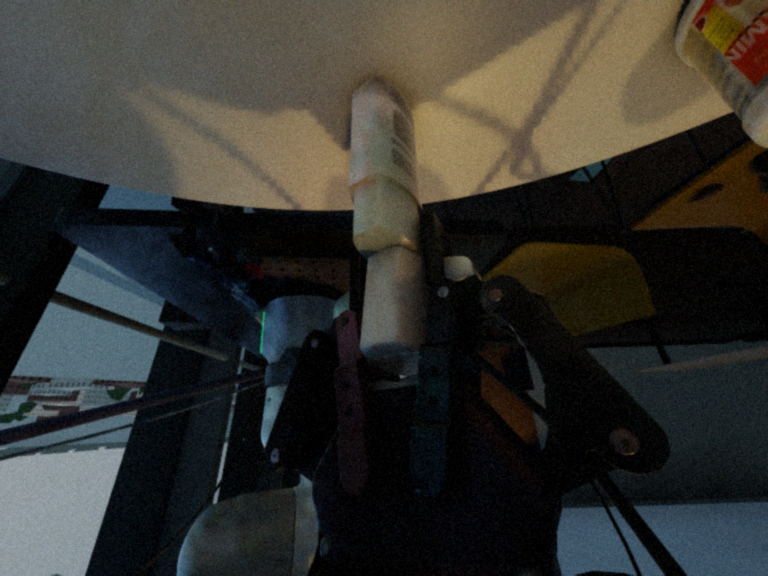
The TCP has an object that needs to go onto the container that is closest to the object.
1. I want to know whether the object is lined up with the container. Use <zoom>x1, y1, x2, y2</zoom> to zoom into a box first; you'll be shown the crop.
<zoom>270, 210, 480, 420</zoom>
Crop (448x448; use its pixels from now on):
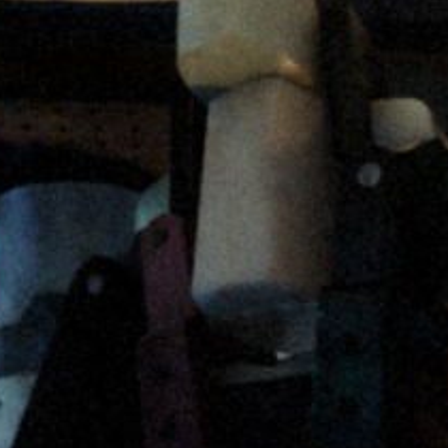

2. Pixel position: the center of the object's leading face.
(292, 143)

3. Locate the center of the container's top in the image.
(258, 92)

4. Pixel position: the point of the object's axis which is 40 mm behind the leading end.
(290, 312)

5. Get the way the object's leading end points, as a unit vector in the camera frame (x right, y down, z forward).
[0.05, -0.84, 0.53]

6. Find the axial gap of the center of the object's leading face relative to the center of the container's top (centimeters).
0.54 cm

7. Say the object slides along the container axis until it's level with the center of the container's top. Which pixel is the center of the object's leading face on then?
(290, 123)

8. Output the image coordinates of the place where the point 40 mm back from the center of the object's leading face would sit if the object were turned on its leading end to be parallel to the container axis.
(304, 318)

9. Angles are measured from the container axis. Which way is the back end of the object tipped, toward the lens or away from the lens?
Toward the lens

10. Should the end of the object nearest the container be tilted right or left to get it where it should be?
left

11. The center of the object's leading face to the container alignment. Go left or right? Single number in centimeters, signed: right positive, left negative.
-0.69

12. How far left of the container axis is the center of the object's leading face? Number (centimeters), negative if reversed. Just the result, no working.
-0.69

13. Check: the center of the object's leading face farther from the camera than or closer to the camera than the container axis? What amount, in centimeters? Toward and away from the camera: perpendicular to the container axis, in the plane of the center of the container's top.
farther, 1.42 cm
